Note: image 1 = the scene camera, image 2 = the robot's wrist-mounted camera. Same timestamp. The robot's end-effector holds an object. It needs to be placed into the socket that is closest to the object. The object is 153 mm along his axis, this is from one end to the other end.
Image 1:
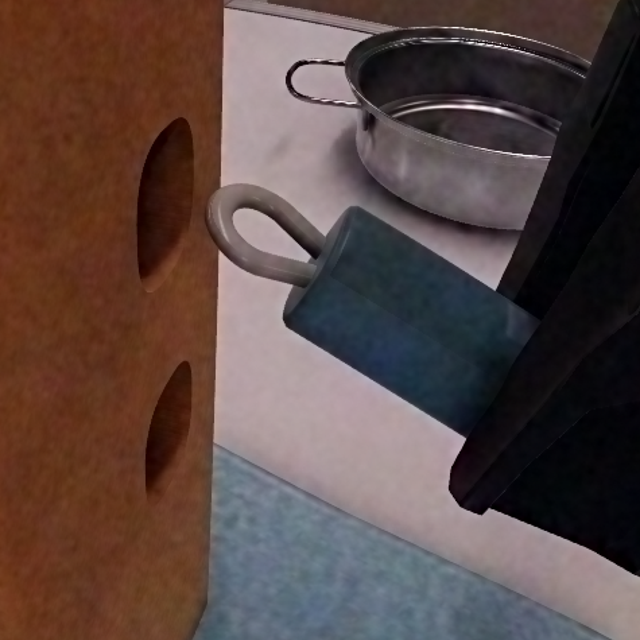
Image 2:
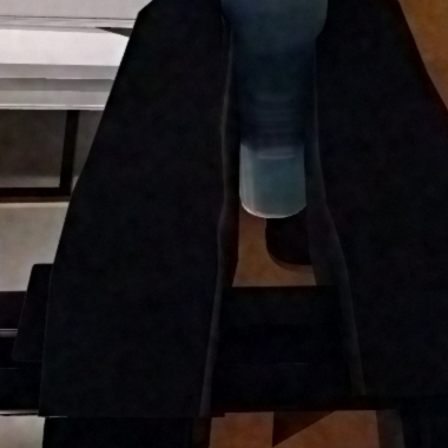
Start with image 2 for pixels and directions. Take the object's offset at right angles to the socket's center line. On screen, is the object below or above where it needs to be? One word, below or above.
above
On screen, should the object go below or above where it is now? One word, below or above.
below
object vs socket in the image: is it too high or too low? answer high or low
high
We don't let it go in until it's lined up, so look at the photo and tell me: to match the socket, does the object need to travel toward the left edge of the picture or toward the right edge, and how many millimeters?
Toward the right edge, 6.0 mm
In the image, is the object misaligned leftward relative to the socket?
Yes
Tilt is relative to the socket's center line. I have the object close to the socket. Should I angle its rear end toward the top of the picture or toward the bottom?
Bottom
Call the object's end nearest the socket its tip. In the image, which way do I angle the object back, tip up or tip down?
Tip up
